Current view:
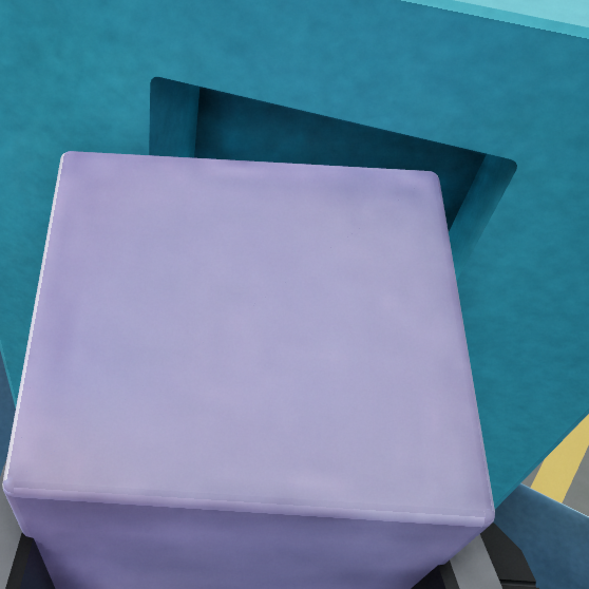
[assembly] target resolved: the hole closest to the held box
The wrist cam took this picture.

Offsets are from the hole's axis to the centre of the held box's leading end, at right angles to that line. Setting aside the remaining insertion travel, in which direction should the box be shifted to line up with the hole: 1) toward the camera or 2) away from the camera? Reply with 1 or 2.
1

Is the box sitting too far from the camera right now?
Yes

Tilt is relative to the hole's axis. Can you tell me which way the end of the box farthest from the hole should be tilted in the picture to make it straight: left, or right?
Left

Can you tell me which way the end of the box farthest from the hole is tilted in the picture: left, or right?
Right

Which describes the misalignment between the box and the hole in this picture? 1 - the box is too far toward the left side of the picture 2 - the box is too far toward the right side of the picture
1

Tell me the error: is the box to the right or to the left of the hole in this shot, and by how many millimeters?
To the left, 8 millimeters

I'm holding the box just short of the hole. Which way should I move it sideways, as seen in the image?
Right.

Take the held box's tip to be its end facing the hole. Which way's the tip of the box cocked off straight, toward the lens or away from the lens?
Toward

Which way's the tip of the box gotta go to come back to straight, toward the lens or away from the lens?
Away

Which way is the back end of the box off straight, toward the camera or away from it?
Away from the camera, by 2°.
